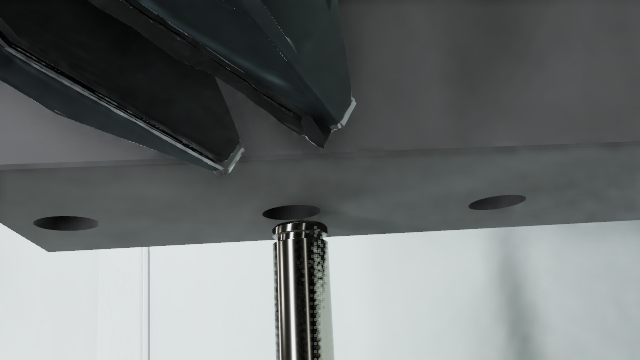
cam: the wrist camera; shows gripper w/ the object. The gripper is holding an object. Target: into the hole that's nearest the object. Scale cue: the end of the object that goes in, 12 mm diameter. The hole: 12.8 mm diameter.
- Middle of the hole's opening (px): (291, 212)
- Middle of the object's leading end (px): (299, 226)
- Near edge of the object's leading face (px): (299, 219)
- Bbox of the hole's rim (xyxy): [262, 204, 321, 219]
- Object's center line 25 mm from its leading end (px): (304, 345)
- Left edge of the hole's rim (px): (262, 214)
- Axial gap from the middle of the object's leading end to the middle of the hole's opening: 0.3 cm
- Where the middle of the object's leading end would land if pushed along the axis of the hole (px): (298, 214)
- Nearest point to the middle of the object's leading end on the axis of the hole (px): (292, 225)

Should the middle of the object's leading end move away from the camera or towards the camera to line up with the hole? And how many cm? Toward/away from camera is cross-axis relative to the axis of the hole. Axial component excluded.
Towards, 0.2 cm

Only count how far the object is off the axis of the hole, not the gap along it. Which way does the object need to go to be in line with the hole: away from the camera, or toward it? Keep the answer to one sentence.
It needs to go toward the camera.

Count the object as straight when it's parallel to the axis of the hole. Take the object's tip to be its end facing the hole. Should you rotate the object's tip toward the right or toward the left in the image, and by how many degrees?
Toward the left, 2°

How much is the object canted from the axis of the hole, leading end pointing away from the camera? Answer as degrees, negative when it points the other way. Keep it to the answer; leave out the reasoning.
0
